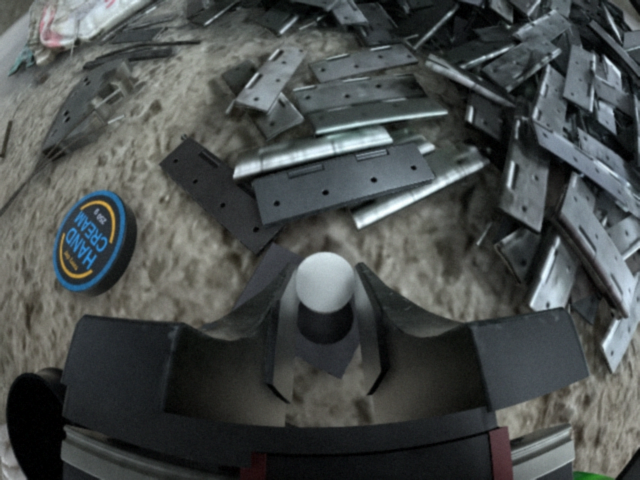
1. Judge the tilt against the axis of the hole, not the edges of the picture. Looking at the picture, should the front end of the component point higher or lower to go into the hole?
lower

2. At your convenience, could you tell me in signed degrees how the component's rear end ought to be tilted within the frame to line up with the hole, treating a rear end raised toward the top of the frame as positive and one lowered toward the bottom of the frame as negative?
+5°

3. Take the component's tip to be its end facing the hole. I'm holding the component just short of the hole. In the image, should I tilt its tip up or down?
Down

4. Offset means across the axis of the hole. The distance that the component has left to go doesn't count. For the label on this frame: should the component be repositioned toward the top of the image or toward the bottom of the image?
Bottom
